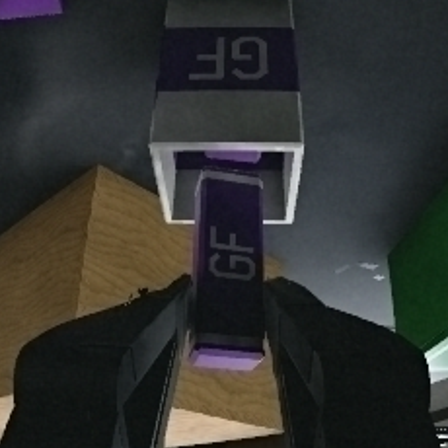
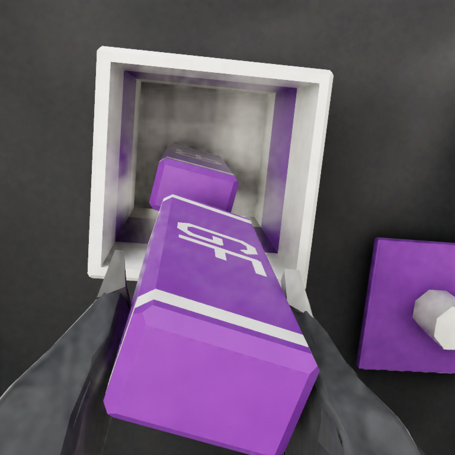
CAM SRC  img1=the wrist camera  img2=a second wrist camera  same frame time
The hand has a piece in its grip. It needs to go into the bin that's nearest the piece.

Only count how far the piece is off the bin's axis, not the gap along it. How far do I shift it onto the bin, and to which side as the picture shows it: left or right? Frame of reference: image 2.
2 mm to the right
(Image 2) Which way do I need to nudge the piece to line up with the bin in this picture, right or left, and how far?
Right, 2 mm
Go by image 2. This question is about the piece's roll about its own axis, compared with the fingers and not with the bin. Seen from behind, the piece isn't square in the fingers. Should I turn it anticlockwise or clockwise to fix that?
anticlockwise
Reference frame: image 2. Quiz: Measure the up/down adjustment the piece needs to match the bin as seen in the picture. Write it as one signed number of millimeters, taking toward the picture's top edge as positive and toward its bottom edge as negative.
+12 mm
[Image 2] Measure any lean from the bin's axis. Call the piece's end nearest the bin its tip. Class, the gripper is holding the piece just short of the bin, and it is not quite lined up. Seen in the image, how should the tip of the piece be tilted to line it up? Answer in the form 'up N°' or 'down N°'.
down 1.8°
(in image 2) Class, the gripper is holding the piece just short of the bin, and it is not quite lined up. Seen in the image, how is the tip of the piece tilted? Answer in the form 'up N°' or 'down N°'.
up 1.8°
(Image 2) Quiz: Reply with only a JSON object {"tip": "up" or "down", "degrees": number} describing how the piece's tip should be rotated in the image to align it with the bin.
{"tip": "down", "degrees": 1.8}
